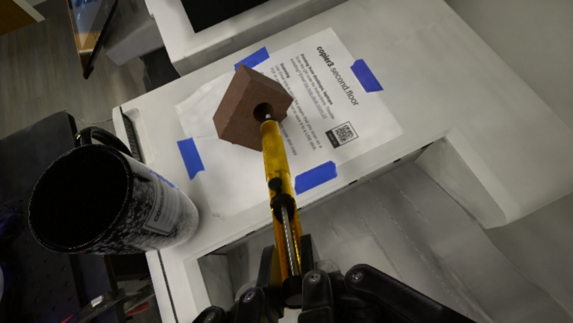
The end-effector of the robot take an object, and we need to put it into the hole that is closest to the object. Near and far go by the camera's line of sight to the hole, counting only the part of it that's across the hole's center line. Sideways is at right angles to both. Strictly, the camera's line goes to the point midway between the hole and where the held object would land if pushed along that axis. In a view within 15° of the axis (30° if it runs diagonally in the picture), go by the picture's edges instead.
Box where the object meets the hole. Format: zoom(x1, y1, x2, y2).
zoom(230, 80, 330, 180)
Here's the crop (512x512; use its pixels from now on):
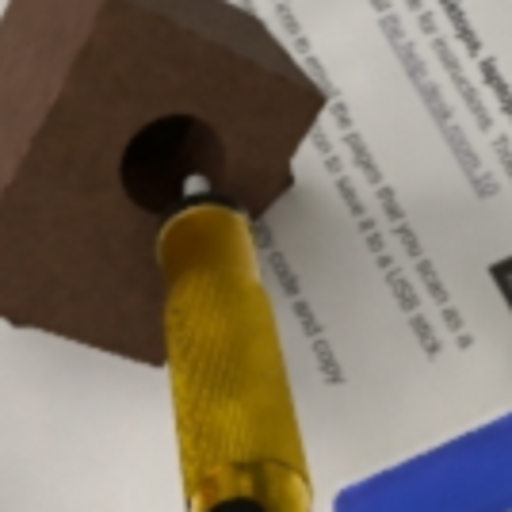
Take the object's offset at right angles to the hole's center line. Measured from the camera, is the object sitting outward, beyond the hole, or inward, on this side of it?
Outward
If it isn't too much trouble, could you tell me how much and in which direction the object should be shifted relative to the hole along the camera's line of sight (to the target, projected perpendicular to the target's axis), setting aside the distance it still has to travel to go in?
6.1 mm toward the camera
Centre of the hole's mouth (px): [173, 165]
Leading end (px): [196, 185]
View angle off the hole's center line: 32°
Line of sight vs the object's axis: 31°
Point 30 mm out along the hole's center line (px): [219, 238]
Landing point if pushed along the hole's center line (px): [194, 182]
